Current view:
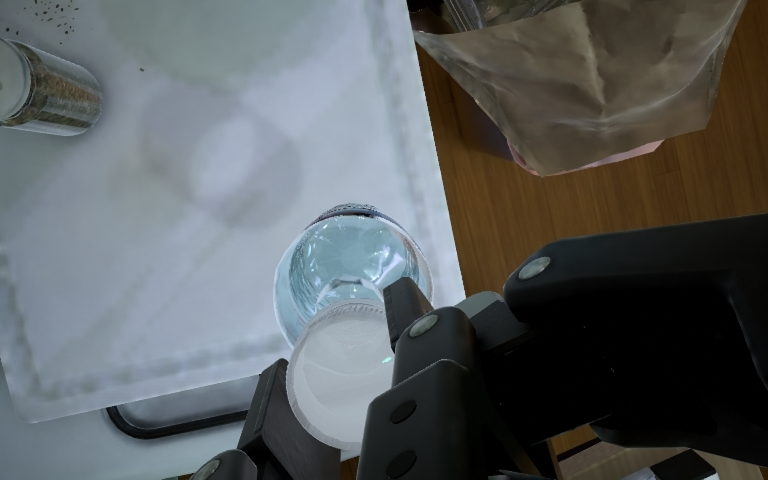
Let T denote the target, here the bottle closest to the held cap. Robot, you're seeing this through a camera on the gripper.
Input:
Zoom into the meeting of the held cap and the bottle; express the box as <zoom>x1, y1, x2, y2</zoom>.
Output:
<zoom>240, 120, 560, 440</zoom>
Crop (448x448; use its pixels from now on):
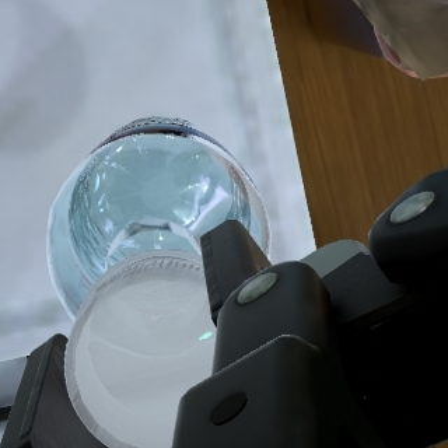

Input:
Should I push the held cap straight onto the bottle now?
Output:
Not yet. Tilt the held cap's back end 3 degrees right, pivoting on its leading end. Shift the held cap 0.29 cm left and 0.67 cm down in the image. Then slide it straight on.
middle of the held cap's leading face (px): (167, 341)
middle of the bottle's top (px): (155, 281)
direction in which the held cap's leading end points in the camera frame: [0.02, -0.08, 1.00]
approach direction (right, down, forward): [-0.04, -0.10, 0.99]

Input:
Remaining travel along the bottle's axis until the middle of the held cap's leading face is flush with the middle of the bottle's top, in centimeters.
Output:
Can't tell exactly from nearly end-on: about 5.40 to 7.60 cm. A look from the side would help.
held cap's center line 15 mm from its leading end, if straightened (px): (167, 372)
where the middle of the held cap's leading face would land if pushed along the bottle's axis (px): (167, 252)
